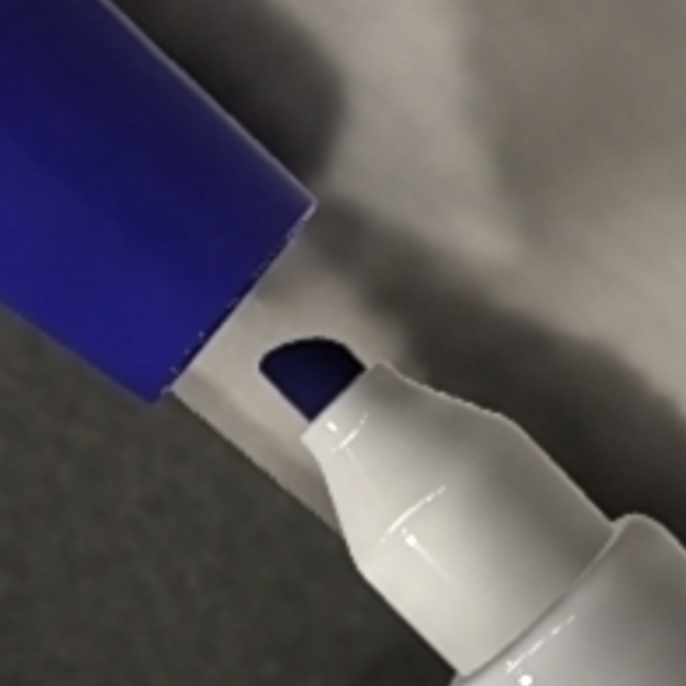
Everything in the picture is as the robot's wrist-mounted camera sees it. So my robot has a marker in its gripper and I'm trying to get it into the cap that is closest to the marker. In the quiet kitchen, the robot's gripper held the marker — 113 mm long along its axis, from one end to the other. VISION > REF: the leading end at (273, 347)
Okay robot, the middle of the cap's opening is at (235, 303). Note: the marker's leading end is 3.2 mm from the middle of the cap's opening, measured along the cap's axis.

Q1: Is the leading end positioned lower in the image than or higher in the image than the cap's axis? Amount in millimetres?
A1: lower, 1 mm
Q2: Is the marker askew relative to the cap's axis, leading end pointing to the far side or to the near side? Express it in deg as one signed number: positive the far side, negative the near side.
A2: 3
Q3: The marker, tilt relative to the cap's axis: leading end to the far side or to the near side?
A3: far side
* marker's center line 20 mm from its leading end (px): (511, 591)
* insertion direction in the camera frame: [-0.75, -0.61, -0.27]
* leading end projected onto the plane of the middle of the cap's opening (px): (229, 311)
